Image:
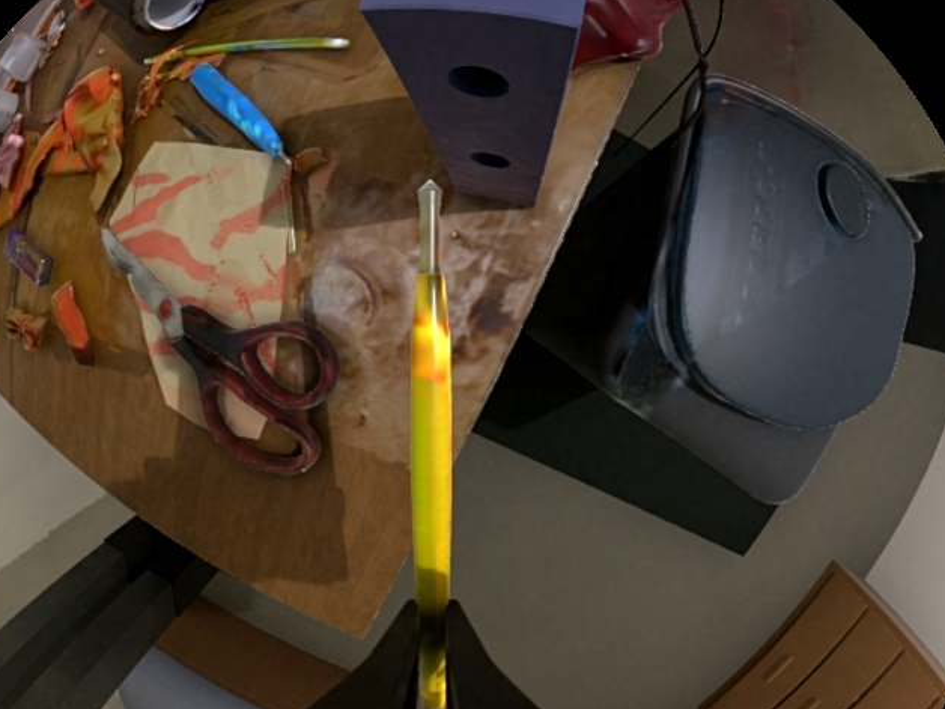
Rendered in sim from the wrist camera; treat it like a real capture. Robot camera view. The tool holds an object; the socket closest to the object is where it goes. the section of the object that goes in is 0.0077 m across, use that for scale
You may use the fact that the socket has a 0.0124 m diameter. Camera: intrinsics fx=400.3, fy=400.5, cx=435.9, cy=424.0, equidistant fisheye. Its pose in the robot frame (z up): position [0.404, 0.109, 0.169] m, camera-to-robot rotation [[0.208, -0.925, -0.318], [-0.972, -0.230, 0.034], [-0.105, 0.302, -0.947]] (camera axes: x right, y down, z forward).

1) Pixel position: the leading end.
(429, 179)

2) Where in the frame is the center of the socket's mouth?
(478, 82)

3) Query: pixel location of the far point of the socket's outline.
(473, 95)

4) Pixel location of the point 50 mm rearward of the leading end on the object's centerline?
(431, 434)

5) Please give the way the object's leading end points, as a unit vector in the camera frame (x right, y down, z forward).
[0.00, -0.94, -0.34]

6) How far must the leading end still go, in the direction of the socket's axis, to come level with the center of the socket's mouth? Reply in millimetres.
23 mm

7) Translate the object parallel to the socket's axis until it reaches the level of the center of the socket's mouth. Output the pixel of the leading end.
(455, 79)

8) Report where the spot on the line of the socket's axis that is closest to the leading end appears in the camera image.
(453, 183)

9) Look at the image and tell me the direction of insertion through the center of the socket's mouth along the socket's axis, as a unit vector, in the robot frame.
[1.00, 0.00, 0.00]

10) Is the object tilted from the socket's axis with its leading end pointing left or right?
Left

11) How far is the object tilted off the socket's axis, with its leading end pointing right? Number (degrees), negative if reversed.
-12

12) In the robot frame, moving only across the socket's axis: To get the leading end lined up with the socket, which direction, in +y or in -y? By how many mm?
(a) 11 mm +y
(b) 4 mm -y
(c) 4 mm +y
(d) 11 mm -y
b

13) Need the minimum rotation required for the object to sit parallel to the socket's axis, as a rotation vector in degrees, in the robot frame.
[0, 2, -12]

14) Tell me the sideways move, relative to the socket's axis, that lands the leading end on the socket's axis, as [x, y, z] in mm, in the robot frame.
[0.0, -4.5, 0.0]

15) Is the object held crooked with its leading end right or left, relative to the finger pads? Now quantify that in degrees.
0°

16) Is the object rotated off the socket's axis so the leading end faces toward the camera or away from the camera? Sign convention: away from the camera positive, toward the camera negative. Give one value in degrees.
0

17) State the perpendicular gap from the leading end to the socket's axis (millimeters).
4 mm
